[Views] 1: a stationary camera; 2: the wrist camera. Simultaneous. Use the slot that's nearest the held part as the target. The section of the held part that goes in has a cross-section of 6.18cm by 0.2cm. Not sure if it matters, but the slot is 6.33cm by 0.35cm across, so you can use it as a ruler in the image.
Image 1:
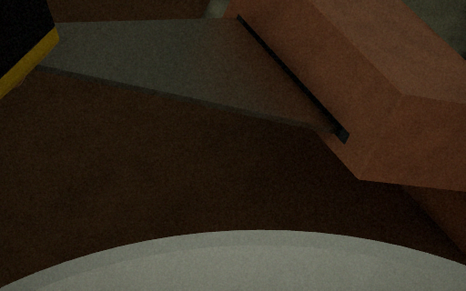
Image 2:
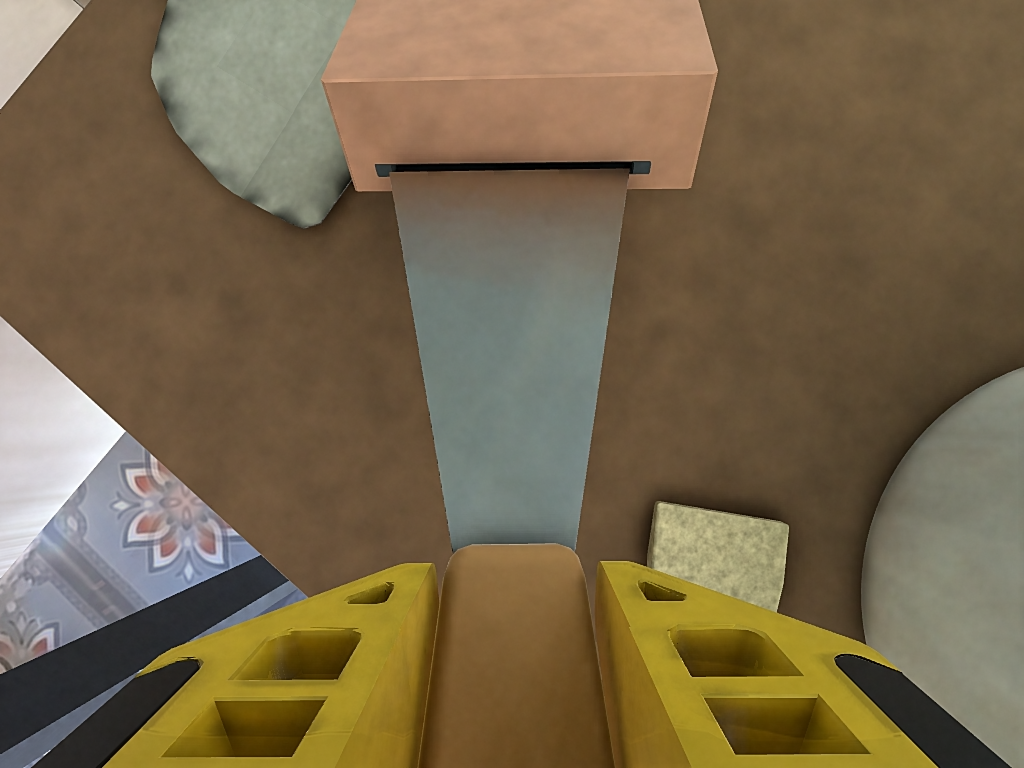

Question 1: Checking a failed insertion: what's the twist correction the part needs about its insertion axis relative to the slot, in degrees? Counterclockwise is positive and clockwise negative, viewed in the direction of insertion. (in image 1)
2°

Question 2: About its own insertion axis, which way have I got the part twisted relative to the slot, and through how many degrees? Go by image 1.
Clockwise, through 2 degrees.

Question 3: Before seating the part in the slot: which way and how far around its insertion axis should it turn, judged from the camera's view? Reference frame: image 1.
counterclockwise 2°

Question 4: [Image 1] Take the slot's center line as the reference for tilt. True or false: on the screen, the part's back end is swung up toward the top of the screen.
False

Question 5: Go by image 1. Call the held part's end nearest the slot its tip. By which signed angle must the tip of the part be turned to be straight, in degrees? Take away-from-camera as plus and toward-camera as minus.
-3°

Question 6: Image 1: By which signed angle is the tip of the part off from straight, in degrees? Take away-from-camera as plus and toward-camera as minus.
+3°

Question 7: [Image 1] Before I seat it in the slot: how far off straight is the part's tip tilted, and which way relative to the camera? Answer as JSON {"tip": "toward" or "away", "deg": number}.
{"tip": "away", "deg": 3}
